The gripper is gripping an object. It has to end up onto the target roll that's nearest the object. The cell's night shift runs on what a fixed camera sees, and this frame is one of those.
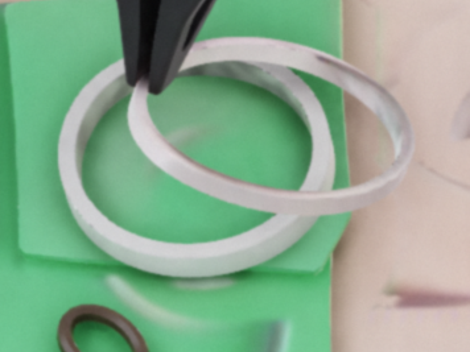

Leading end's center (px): x=268, y=134
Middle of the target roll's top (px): x=191, y=146
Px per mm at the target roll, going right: 3.2
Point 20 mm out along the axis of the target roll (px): x=187, y=104
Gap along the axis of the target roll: 18.3 mm
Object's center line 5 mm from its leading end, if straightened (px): x=267, y=124
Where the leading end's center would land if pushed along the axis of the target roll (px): x=270, y=172
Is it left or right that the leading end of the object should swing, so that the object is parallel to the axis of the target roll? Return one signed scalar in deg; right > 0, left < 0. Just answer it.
15
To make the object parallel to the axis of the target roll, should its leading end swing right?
Yes
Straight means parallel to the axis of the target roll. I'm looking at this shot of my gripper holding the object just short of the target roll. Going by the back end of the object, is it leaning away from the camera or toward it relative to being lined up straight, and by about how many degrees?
Away from the camera, 14°
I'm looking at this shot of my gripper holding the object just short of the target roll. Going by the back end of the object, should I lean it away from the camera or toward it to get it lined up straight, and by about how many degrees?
Toward the camera, 14°
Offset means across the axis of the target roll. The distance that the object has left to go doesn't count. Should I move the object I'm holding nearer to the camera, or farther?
I should move it farther.
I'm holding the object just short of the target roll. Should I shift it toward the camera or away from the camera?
I should shift it away from the camera.
